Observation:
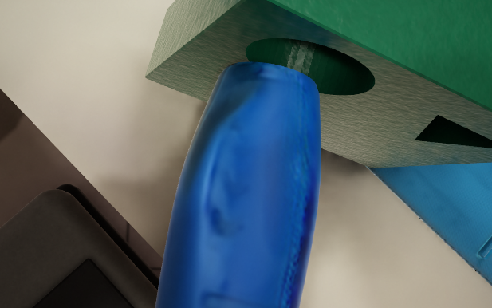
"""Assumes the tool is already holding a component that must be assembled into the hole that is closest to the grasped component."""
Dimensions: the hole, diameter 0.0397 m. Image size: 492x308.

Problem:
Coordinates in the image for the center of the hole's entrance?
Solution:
[308, 69]
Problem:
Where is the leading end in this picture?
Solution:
[270, 77]
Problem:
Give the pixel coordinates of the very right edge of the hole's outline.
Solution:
[373, 87]
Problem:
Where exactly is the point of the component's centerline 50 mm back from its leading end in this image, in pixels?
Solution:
[238, 242]
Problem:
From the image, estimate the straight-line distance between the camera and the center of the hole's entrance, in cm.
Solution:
16.5 cm
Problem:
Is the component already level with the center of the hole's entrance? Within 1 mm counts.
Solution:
No
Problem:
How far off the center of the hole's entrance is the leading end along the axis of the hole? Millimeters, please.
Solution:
5.5 mm
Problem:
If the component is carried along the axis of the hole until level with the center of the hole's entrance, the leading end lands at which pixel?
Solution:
[275, 60]
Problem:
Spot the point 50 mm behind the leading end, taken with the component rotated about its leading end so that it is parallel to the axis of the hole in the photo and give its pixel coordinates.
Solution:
[223, 239]
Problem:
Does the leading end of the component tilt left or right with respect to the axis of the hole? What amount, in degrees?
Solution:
Left, 5 degrees
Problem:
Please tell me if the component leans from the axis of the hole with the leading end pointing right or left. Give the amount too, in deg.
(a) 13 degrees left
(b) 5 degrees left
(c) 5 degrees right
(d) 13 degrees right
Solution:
b
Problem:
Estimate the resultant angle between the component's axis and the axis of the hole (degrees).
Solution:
5 degrees
